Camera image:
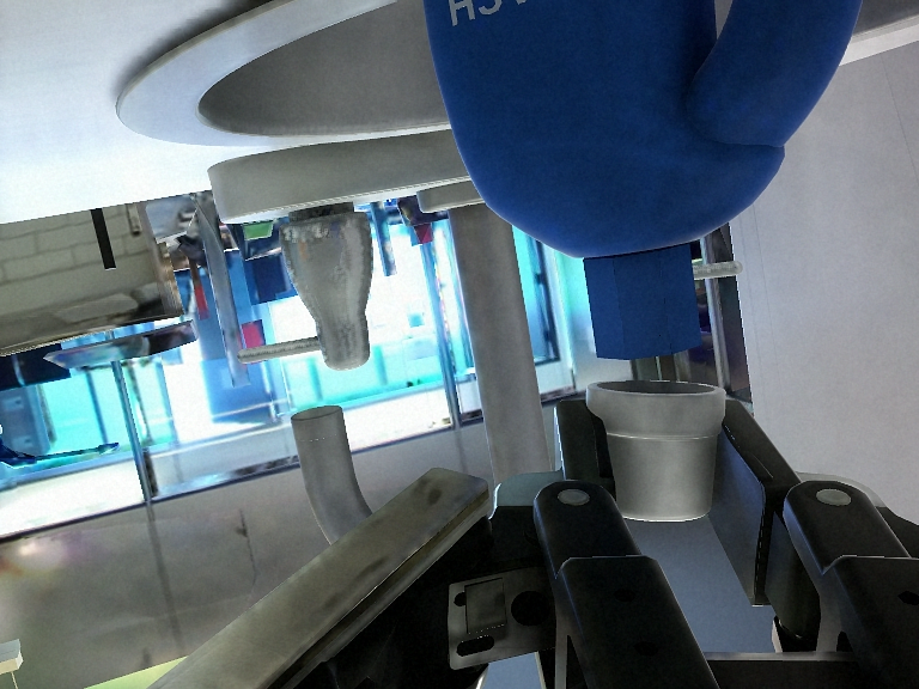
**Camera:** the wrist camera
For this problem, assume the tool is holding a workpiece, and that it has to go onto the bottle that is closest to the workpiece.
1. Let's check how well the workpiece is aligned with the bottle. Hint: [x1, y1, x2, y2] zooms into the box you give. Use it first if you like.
[570, 280, 820, 530]
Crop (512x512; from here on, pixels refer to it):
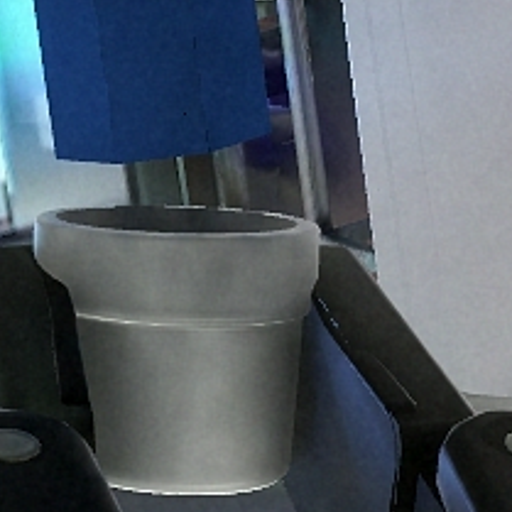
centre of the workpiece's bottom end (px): [174, 219]
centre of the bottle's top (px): [162, 138]
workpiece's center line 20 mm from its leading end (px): [169, 435]
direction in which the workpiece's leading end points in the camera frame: [0.01, -1.00, -0.06]
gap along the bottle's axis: 7.5 mm
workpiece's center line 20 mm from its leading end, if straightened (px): [204, 427]
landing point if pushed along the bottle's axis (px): [163, 138]
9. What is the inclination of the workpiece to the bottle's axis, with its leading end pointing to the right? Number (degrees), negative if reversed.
9.4
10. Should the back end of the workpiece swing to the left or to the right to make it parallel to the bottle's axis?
right
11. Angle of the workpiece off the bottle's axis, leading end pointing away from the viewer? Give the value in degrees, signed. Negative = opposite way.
6.8
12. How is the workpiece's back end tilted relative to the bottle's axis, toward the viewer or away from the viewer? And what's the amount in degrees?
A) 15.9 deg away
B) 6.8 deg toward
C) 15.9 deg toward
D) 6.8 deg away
B
